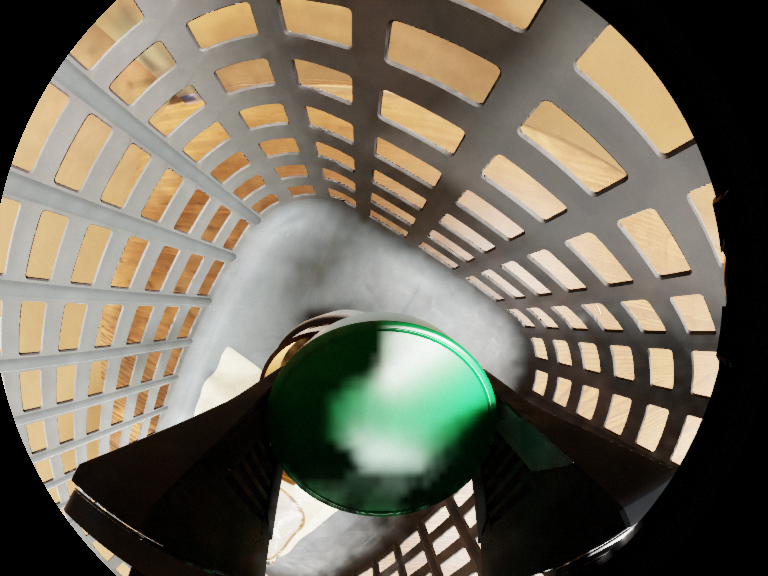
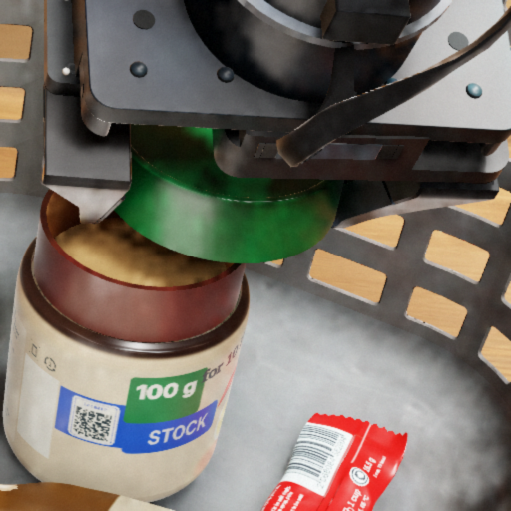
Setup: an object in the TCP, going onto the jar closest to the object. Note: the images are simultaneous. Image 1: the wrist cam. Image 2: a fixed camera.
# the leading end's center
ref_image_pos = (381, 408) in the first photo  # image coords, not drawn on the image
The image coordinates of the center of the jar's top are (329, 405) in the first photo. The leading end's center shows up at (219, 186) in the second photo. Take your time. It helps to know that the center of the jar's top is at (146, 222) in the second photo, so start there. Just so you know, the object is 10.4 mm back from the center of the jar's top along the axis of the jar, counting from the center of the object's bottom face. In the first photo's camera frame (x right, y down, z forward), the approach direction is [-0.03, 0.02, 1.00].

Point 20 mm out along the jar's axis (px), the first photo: (319, 429)
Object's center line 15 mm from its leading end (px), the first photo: (382, 430)
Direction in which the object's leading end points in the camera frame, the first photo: [-0.03, 0.00, 1.00]
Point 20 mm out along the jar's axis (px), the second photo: (156, 164)
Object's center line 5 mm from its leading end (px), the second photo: (222, 172)
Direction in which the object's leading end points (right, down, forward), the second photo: [-0.18, 0.76, 0.62]
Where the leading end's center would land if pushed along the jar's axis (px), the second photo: (212, 215)
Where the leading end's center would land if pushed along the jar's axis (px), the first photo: (380, 397)
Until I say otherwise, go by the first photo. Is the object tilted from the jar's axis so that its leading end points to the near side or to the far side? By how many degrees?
1 degree to the near side
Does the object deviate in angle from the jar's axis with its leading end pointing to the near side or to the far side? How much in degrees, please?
1 degree to the near side
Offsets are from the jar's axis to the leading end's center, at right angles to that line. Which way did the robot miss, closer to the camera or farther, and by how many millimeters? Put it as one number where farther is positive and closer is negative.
-7 mm
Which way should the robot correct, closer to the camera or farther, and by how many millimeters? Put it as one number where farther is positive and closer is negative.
+7 mm
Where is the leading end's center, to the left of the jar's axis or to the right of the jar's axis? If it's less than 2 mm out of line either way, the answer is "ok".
Right
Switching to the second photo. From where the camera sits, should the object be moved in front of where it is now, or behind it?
in front
